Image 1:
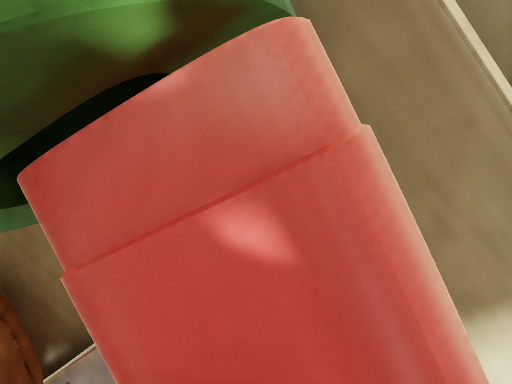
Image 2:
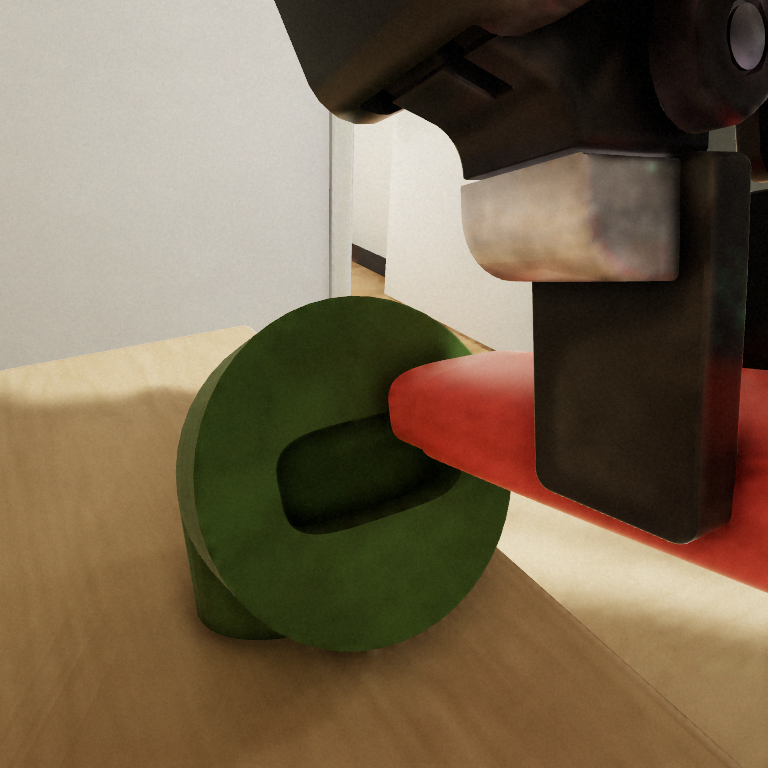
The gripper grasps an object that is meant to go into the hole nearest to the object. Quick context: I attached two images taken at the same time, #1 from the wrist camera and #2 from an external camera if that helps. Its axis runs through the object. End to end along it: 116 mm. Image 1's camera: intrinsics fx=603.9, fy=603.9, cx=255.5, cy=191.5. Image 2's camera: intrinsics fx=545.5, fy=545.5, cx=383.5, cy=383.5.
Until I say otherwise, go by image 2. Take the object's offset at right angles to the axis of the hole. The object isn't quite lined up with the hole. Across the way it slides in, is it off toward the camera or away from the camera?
away

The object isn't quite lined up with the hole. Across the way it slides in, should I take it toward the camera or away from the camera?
toward

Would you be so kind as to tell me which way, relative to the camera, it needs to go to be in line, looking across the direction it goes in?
Toward the camera

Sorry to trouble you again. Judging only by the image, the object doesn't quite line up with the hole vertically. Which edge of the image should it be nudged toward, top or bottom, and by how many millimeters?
Bottom, 15.0 mm

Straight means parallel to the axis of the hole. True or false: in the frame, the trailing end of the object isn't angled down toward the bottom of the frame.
False
